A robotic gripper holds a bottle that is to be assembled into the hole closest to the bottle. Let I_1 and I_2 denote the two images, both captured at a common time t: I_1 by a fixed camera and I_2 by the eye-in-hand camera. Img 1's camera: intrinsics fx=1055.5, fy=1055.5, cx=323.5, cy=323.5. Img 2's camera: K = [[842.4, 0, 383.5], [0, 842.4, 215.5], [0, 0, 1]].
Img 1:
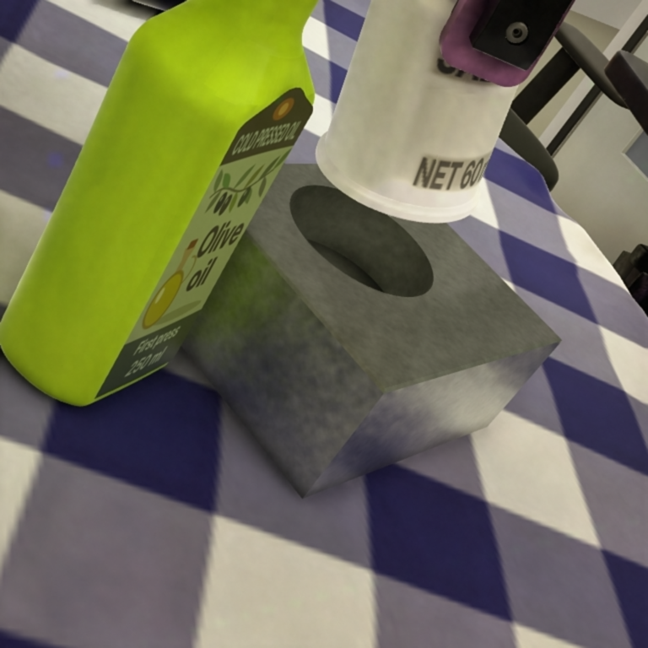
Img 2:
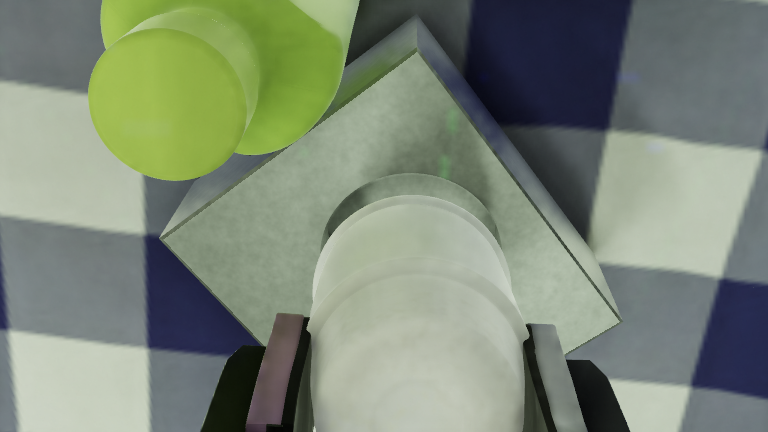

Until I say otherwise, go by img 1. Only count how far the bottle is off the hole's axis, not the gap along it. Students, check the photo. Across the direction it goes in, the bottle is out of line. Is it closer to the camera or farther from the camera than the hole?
Closer
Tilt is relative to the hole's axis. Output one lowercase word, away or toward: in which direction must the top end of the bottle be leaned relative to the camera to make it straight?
away
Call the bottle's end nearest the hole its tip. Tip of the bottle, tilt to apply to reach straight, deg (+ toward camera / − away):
5°
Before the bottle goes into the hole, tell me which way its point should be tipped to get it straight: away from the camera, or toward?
Toward
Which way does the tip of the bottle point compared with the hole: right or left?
Right
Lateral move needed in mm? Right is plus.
2.1 mm
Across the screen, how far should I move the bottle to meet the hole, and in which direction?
2.1 mm to the right
